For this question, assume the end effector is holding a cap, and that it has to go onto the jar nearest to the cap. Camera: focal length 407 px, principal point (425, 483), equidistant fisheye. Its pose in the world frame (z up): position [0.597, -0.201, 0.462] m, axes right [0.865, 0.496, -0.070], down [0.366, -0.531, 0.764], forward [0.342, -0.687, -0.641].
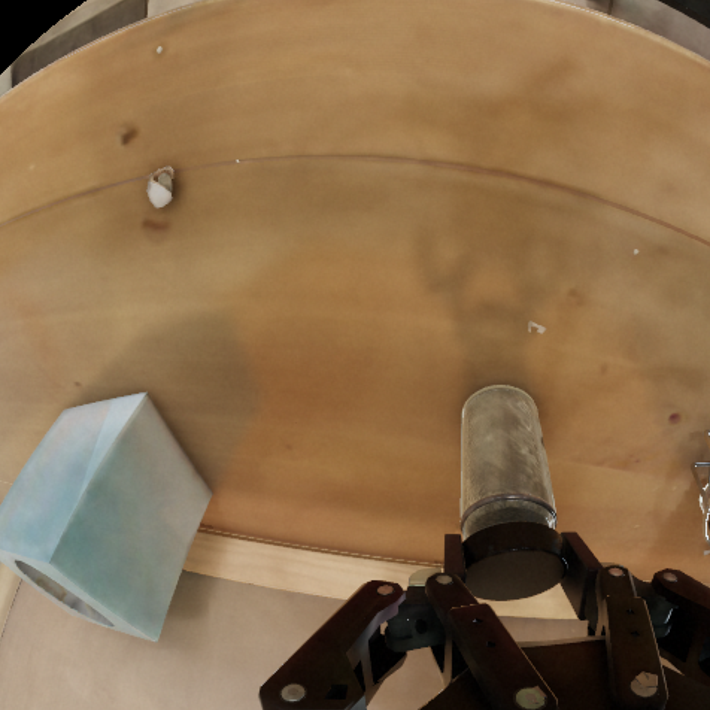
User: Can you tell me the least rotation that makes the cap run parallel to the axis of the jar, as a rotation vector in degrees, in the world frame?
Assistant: [3, -3, 0]
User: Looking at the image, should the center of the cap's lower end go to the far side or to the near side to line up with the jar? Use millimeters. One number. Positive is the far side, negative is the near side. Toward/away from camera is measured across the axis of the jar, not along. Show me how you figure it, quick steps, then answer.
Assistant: Leading end at (510, 552), jar at (510, 548)
Gap along the axis ≈ 3.5 mm
Pushed straight on, it lands at (509, 545)
Its miss has a component of 3.6 px to the near side
Scale that way ≈ 1.22 px/mm
Offset = 3.6 / 1.22 = 3.0 mm
Answer: 3.0
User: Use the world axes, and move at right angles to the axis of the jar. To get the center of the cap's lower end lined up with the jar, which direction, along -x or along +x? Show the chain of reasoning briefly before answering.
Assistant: Move right ≈ 0.1 mm, along [0.75, 0.66, 0.00]
Move to the far side ≈ 3.0 mm, along [0.66, -0.75, 0.00]
x: 0.1 × 0.75 + 3.0 × 0.66 = 2.1 mm
Answer: +x
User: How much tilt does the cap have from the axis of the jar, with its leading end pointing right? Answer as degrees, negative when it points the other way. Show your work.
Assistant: Leading end at (510, 552)
10 mm back along its center line: (513, 573)
If it were straight, that would be at (511, 573)
The difference has a component of 1.7 px right
At about 2.48 px/mm, that's 1.7 / 2.48 = 0.7 mm
Its back end leans asin(0.7 / 10) = 4° that way, so its leading end points left
Answer: -4
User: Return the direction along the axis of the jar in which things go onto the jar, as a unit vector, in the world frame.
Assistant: [0.00, 0.00, -1.00]
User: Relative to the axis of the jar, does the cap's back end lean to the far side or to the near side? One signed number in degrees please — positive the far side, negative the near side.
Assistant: 0
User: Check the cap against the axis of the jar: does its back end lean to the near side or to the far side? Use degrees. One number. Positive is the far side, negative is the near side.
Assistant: 0
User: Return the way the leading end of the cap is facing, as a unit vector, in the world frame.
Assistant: [-0.05, -0.05, -1.00]
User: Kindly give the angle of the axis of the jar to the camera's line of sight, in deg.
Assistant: 59
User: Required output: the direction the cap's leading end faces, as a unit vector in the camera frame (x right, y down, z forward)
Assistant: [0.00, -0.76, 0.66]
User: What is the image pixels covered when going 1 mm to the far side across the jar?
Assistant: 1.2
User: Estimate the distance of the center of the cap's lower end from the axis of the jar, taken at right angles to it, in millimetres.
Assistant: 3.0
